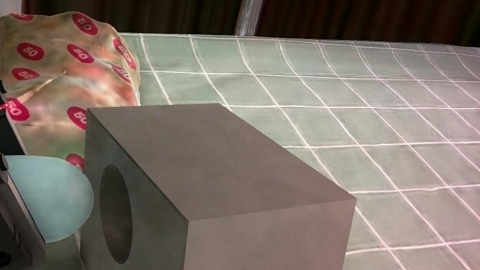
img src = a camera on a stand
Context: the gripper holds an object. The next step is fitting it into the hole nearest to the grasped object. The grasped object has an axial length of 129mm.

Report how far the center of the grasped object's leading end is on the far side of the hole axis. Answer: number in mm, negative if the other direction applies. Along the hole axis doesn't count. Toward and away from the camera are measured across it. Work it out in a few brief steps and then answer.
Leading end at (93,198), hole at (114,213)
Gap along the axis ≈ 6.3 mm
Pushed straight in, it lands at (110,196)
Its miss has a component of 3.0 px further from the camera
Scale that way ≈ 0.84 px/mm
Offset = 3.0 / 0.84 = 3.6 mm
So: +3.6

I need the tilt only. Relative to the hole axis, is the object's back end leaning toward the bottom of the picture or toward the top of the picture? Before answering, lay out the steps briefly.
Leading end at (93,198)
20 mm back along its center line: (35,199)
If it were straight, that would be at (36,204)
The difference has a component of 5.1 px toward the top of the picture
At about 2.87 px/mm, that's 5.1 / 2.87 = 1.8 mm
Its back end leans asin(1.8 / 20) = 5° that way, so its leading end points toward the bottom of the picture
So: up

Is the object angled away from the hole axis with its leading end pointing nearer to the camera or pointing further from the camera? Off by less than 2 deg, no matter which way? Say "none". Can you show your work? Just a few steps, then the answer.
If it were straight, the object would be seen about 74° from end-on
It's seen about 81° from end-on
Its back end leans 81 - 74 = 7° further from the camera, so its leading end points nearer to the camera
So: nearer
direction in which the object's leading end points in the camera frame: [0.93, 0.02, 0.38]
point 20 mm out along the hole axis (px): (59,220)
